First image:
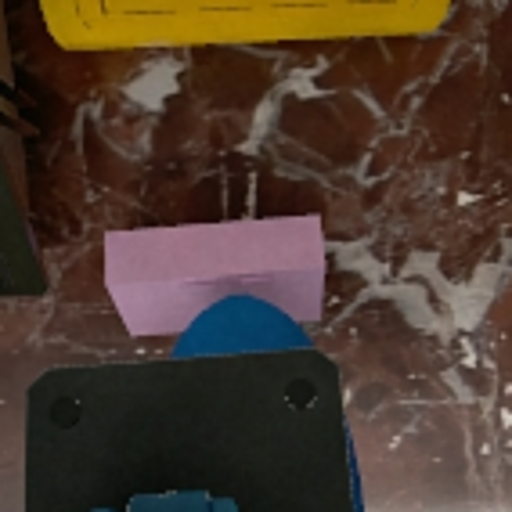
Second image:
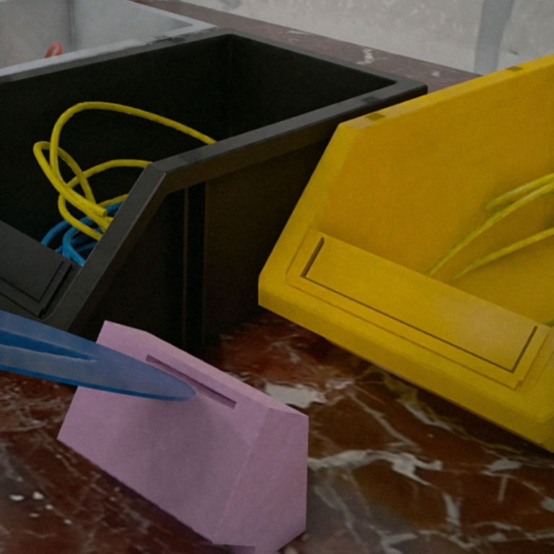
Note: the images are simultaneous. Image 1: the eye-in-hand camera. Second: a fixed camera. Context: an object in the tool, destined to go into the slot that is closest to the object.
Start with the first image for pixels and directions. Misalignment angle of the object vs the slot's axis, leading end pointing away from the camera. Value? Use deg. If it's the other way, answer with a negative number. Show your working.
If it were straight, the object would be seen about 62° from end-on
It's seen about 62° from end-on
Its tail end leans 62 - 62 = 0°
Answer: 0

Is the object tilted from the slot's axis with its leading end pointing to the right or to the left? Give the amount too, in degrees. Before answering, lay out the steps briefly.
Leading end at (238, 295)
10 mm back along its center line: (240, 324)
If it were straight, that would be at (240, 324)
The difference has a component of 0.4 px to the left
At about 3.28 px/mm, that's 0.4 / 3.28 = 0.1 mm
Its tail end leans asin(0.1 / 10) = 1° that way, so its leading end points to the right
Answer: right, 1°

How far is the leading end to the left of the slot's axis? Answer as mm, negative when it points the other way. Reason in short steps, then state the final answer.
Leading end at (238, 295), slot at (235, 281)
Gap along the axis ≈ 4.8 mm
Pushed straight in, it lands at (237, 281)
Its miss has a component of 1.8 px to the right
Scale that way ≈ 3.21 px/mm
Offset = 1.8 / 3.21 = 0.6 mm
Answer: -0.6

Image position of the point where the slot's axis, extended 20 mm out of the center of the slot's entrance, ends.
(239, 339)

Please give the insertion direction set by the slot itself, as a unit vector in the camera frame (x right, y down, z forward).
[-0.09, -0.95, 0.31]

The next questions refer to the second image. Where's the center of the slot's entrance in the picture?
(188, 381)

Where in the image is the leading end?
(178, 380)

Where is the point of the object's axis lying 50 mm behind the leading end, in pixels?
(38, 345)

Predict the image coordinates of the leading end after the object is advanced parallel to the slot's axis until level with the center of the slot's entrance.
(189, 383)
